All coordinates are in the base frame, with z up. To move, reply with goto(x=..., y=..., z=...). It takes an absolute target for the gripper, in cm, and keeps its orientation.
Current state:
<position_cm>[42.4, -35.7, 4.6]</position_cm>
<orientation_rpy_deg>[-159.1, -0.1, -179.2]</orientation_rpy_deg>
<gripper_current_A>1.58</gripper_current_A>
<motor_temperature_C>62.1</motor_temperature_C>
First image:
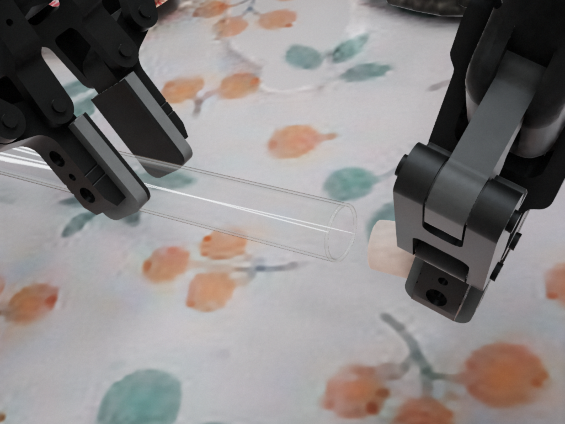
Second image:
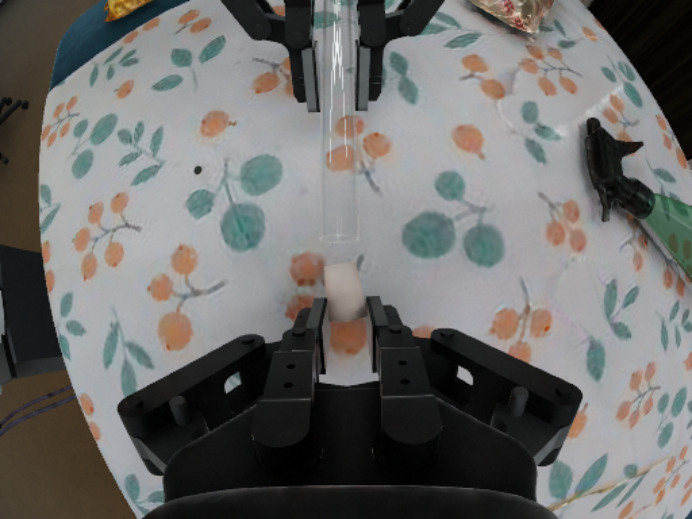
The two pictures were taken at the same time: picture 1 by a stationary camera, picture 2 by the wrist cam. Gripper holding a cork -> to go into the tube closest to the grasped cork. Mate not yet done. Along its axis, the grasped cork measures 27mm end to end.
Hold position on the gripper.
goto(x=42.4, y=-35.7, z=4.6)
